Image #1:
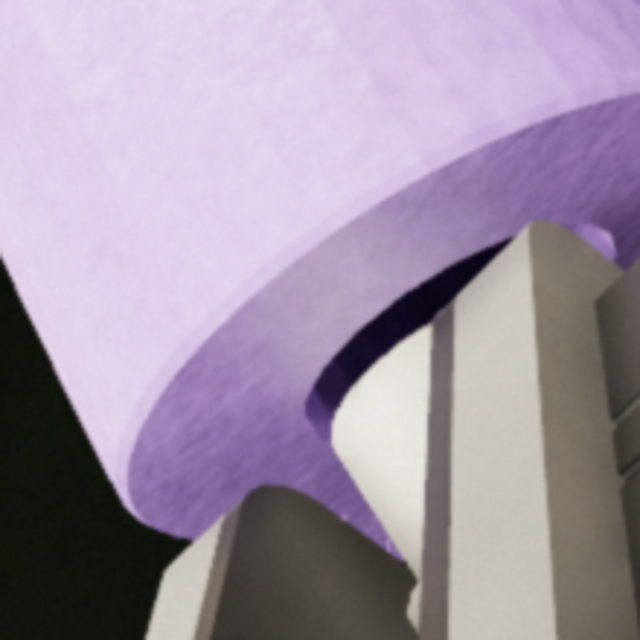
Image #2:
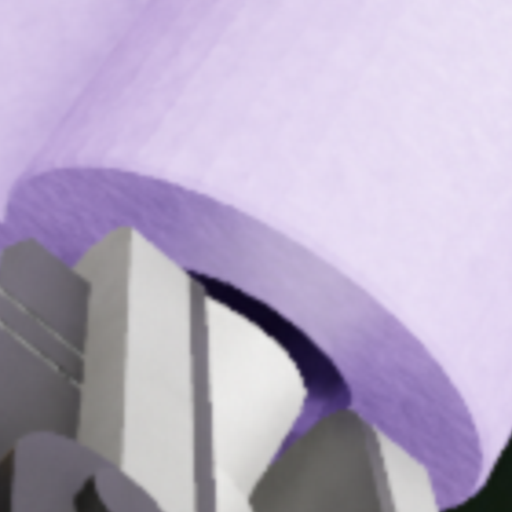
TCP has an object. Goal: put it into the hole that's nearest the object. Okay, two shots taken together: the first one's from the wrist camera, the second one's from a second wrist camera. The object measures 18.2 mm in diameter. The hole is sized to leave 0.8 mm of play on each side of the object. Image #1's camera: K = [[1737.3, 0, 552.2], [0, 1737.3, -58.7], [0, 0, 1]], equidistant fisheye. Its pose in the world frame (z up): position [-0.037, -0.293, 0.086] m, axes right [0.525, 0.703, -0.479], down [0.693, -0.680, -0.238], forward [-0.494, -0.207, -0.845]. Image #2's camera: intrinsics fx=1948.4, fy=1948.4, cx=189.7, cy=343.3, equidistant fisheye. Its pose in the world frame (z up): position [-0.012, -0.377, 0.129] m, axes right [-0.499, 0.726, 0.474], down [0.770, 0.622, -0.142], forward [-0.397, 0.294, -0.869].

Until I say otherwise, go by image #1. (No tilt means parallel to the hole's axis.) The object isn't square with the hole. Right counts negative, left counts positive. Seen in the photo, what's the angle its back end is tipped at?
-1.5°

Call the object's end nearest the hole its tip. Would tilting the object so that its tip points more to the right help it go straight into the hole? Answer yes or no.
yes

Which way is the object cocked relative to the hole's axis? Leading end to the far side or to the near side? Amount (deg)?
0.7° to the near side

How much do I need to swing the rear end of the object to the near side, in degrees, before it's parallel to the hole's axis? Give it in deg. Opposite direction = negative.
0.7
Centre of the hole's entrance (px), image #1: [463, 338]
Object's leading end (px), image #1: [443, 365]
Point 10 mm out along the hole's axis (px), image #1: [558, 484]
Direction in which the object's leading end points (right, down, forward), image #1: [-0.55, -0.68, 0.48]
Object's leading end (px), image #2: [219, 345]
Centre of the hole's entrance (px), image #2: [235, 353]
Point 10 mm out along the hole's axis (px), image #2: [168, 459]
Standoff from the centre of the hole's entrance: 0.7 mm
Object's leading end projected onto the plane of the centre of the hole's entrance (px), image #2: [224, 338]
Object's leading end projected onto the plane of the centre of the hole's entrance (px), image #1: [437, 355]

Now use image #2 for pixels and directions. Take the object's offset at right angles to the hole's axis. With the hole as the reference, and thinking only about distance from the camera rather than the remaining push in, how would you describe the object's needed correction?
Further from the camera

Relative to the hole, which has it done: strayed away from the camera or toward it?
toward

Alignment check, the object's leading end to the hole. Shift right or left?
Right

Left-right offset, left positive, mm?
1.3 mm
